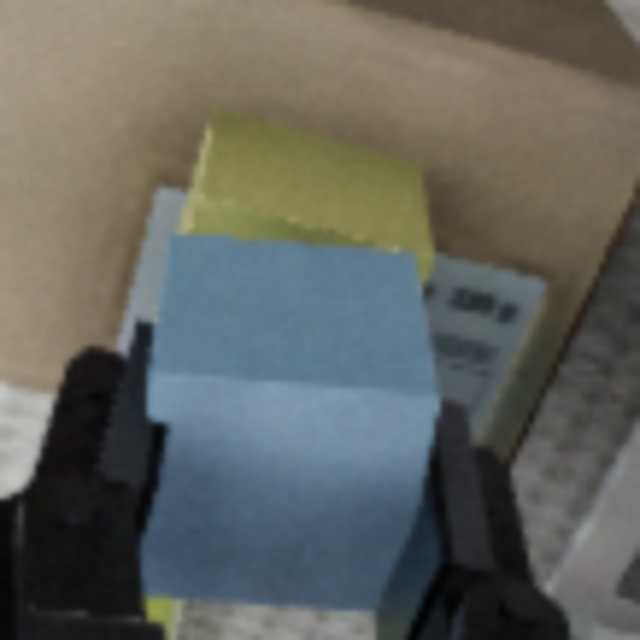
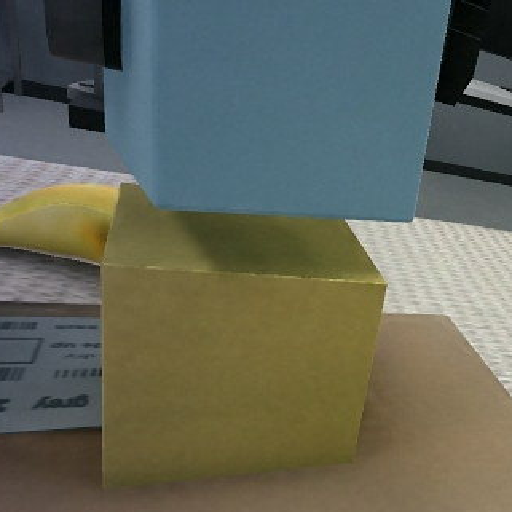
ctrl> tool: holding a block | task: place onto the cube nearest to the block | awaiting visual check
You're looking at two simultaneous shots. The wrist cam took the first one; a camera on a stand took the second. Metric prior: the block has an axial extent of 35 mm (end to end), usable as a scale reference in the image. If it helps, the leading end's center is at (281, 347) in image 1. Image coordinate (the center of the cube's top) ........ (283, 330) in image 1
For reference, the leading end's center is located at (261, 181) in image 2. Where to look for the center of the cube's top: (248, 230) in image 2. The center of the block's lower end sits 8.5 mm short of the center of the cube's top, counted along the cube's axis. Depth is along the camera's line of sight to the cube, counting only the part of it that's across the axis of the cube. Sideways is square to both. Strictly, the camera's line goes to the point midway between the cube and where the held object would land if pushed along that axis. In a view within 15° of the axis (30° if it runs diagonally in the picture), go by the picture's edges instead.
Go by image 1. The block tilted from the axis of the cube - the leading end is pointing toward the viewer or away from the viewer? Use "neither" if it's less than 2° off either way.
neither
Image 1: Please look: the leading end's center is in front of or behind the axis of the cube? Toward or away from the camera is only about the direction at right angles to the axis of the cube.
in front
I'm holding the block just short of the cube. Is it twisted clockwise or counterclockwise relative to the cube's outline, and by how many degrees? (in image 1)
Counterclockwise, 11 degrees.
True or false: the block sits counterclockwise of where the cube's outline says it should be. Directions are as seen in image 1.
True.
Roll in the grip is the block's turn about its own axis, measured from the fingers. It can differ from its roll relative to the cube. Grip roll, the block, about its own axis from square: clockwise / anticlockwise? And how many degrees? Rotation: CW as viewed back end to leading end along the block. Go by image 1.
anticlockwise, 11°
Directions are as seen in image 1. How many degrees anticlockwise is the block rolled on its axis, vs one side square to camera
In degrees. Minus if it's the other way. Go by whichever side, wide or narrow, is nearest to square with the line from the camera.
-5
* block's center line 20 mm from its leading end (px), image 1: (281, 429)
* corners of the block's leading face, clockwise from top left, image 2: (104, 138), (325, 164), (415, 224), (153, 210)
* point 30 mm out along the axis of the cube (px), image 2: (264, 22)
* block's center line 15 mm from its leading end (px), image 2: (267, 75)
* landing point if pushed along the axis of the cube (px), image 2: (256, 235)
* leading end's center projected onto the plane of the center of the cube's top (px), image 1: (281, 317)
